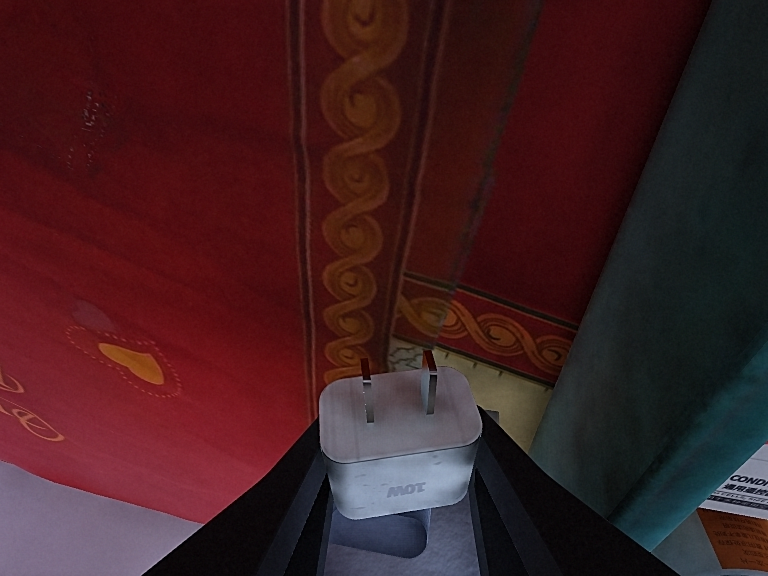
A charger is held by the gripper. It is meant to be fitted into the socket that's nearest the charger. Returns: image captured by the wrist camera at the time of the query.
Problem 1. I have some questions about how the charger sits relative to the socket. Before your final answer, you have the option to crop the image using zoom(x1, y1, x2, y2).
zoom(260, 230, 590, 560)
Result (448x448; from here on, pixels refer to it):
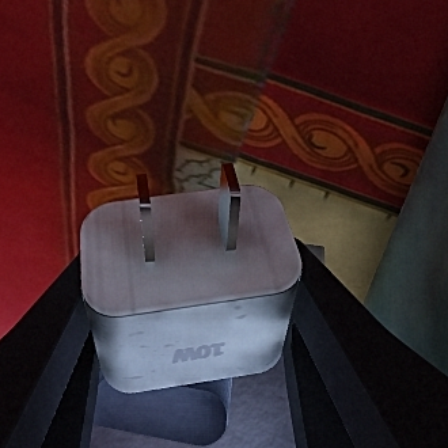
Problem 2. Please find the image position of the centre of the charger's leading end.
(188, 329)
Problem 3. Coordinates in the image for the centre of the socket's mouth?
(151, 380)
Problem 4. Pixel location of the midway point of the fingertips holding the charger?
(190, 267)
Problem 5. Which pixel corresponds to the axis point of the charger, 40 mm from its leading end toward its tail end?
(187, 207)
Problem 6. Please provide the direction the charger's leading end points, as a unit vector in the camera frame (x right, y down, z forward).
[0.03, 0.75, 0.66]
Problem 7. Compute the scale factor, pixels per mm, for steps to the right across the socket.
4.5
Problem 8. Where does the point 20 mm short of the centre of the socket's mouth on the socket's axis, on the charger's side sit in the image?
(147, 338)
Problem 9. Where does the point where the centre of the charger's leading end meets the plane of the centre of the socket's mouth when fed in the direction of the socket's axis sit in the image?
(187, 380)
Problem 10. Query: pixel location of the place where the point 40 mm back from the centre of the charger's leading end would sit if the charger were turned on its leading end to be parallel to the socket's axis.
(189, 202)
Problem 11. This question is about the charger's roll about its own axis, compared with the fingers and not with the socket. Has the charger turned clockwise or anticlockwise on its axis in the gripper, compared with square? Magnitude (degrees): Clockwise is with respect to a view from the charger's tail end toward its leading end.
anticlockwise, 9.3°
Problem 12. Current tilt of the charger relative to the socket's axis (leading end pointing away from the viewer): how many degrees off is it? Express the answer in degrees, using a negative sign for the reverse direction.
+1.4
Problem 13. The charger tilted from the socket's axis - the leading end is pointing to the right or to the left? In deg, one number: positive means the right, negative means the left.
+0.6
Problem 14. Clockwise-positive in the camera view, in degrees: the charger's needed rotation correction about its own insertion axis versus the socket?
18.2°
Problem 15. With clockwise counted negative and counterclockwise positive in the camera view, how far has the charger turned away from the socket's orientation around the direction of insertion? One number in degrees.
+18.2°
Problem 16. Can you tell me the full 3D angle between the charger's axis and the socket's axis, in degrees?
1.5°
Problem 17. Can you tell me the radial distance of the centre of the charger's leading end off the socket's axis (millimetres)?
8.1 mm
